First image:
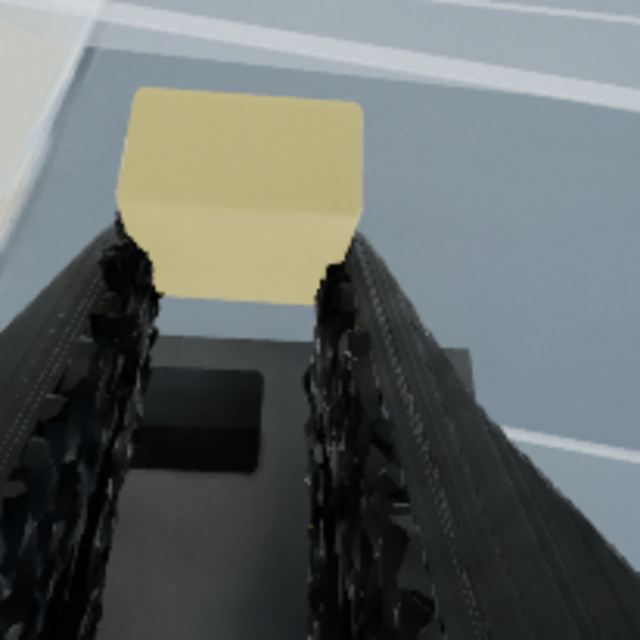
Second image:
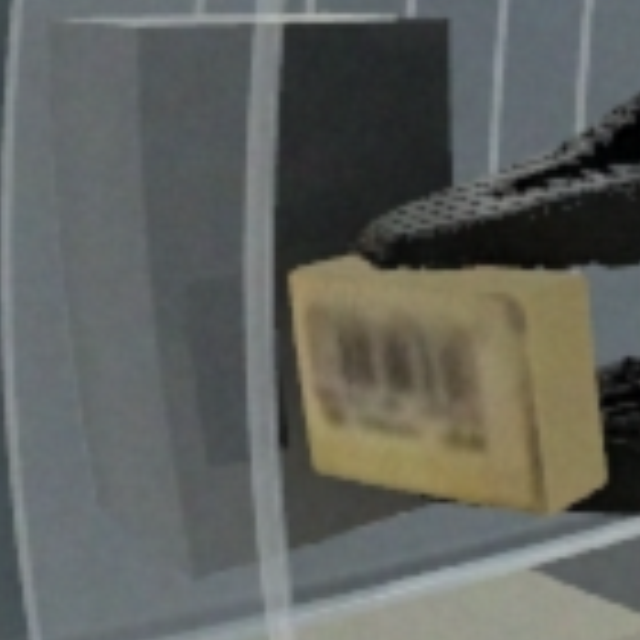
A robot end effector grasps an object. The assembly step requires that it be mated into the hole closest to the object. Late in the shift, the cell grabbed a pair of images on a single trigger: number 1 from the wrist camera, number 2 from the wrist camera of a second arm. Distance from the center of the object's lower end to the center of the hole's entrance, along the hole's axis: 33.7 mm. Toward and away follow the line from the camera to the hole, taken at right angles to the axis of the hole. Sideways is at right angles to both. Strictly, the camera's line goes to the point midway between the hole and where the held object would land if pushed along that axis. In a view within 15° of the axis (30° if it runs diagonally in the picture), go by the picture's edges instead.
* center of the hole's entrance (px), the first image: [176, 416]
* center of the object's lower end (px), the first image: [240, 252]
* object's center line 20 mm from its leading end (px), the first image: [242, 194]
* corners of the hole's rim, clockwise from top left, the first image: [101, 363], [264, 371], [257, 474], [80, 466]
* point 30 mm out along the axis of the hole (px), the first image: [165, 302]
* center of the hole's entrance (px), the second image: [237, 369]
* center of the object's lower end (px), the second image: [330, 361]
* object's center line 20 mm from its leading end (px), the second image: [472, 383]
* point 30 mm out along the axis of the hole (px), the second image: [356, 423]
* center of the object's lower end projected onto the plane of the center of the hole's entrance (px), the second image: [200, 307]
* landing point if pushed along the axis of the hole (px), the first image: [240, 385]

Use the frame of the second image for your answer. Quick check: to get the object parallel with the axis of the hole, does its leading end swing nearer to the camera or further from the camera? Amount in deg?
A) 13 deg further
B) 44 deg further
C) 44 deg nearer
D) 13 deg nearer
A

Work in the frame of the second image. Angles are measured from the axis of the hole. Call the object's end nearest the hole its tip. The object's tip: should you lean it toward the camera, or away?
away

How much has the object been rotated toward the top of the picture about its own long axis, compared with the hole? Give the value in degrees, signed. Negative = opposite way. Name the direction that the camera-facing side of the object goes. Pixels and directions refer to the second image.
0

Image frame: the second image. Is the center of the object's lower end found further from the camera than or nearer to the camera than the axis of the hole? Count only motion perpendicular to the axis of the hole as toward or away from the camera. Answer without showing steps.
nearer

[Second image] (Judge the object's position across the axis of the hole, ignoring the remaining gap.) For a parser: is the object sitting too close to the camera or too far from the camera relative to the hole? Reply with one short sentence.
It is too close to the camera.

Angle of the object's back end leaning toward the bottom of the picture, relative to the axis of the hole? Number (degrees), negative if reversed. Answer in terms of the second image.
-9

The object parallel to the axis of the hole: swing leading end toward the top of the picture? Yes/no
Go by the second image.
yes

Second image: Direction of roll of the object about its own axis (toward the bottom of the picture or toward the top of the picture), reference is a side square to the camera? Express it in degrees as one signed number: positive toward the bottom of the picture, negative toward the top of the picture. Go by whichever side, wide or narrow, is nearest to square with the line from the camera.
18
